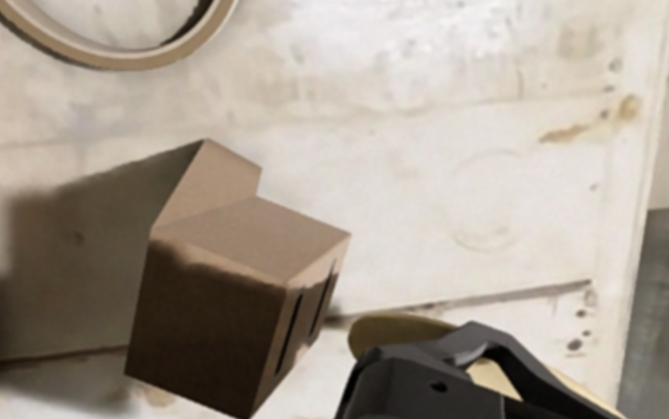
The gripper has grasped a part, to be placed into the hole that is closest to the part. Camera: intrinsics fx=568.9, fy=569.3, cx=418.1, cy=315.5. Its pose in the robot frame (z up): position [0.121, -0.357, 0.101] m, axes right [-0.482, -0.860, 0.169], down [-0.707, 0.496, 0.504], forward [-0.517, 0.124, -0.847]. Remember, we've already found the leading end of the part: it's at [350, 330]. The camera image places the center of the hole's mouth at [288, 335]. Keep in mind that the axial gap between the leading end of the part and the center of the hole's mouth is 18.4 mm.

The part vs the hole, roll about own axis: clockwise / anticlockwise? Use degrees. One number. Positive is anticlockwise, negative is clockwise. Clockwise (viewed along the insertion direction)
1
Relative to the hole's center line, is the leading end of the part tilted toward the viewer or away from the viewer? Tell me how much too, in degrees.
away, 3 degrees
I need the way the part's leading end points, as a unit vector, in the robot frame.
[0.70, 0.59, -0.40]
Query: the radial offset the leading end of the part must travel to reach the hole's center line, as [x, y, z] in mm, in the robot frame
[-7.0, 7.8, -0.2]
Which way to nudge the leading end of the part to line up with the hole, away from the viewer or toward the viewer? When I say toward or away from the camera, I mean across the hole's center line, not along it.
away
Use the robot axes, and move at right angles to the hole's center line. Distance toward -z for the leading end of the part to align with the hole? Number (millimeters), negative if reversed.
0
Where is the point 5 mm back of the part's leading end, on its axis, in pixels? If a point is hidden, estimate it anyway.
[365, 336]
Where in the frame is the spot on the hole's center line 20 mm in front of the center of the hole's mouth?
[346, 358]
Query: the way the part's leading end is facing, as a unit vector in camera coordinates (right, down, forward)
[-0.91, -0.41, 0.05]
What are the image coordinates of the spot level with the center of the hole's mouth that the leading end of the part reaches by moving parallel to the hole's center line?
[295, 308]
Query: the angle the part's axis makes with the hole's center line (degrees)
4 degrees
